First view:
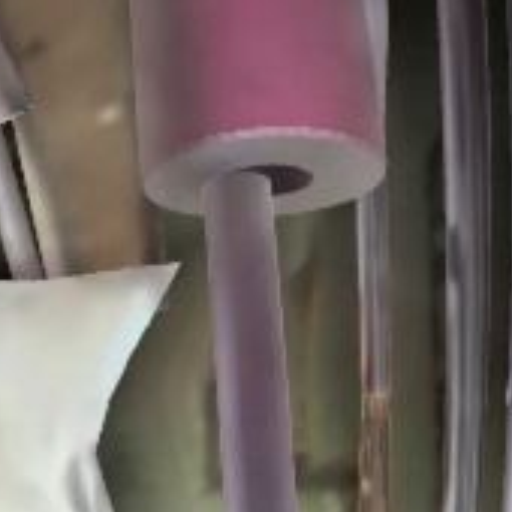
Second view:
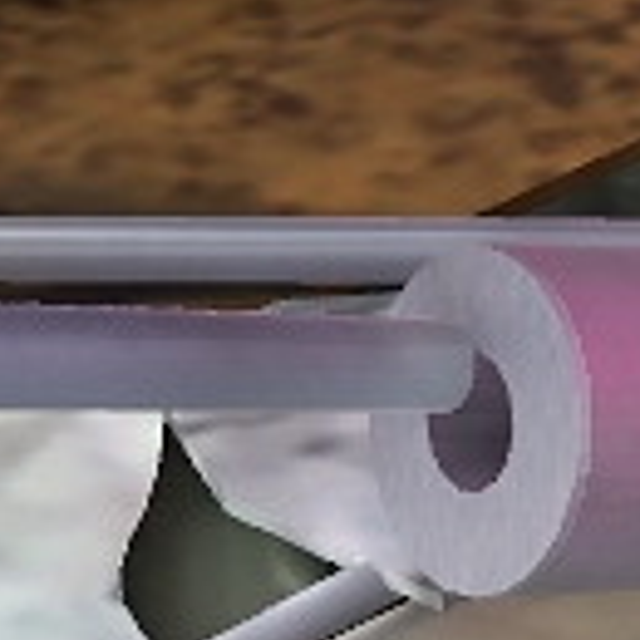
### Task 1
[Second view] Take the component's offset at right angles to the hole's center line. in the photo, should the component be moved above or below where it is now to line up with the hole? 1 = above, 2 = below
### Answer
2

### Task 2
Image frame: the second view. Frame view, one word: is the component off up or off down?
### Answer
up

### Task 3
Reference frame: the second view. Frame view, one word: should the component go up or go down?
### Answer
down

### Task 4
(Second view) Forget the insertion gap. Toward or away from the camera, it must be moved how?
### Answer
Toward the camera

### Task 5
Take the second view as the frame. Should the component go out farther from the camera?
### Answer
No

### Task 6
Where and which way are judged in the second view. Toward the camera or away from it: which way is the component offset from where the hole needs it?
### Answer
Away
